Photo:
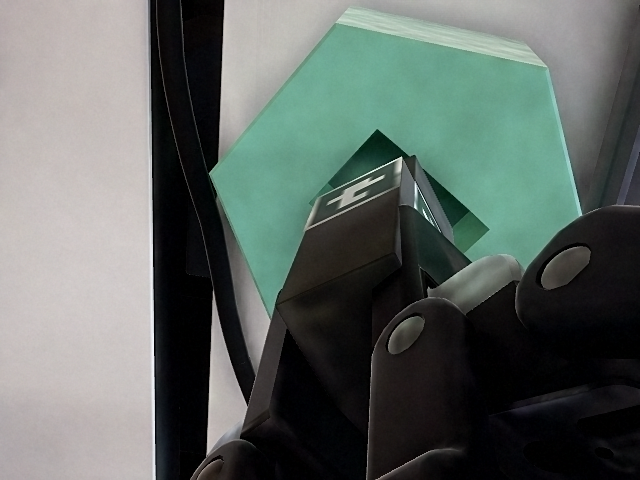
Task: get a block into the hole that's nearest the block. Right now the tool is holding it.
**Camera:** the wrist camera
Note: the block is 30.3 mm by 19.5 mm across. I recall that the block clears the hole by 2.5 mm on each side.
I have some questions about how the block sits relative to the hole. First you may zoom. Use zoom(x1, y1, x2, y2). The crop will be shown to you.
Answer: zoom(280, 70, 590, 380)
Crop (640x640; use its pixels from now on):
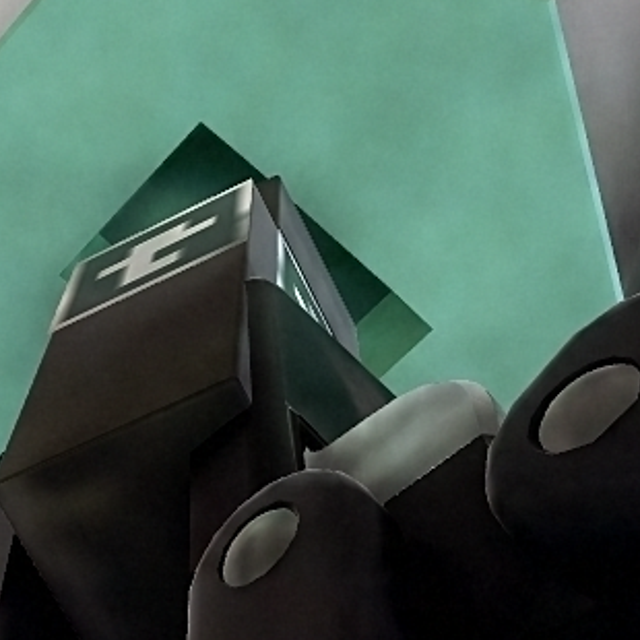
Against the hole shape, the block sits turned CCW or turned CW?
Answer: CW
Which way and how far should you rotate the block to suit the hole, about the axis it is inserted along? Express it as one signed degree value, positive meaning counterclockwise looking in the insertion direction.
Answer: +21°
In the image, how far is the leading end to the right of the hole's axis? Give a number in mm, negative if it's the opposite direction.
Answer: -0.8
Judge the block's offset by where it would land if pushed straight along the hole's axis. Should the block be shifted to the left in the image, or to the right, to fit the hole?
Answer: It should be shifted to the right.
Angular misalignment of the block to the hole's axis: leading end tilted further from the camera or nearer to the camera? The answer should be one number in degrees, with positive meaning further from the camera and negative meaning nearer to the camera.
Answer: +2
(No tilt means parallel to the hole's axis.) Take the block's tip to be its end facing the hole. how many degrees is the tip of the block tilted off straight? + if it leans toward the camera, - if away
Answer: -2°
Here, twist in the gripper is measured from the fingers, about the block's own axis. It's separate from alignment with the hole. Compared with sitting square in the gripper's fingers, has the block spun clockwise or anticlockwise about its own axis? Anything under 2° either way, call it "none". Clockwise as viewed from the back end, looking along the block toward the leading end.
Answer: clockwise
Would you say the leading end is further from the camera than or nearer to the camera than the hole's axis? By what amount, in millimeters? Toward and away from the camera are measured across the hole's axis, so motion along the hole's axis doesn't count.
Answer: nearer, 2.6 mm
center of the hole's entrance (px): [244, 301]
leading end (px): [238, 289]
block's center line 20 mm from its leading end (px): [232, 357]
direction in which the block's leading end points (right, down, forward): [0.13, -0.37, 0.92]
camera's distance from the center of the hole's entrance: 16.8 cm
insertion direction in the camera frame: [0.13, -0.40, 0.91]
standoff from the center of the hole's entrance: 2.9 mm
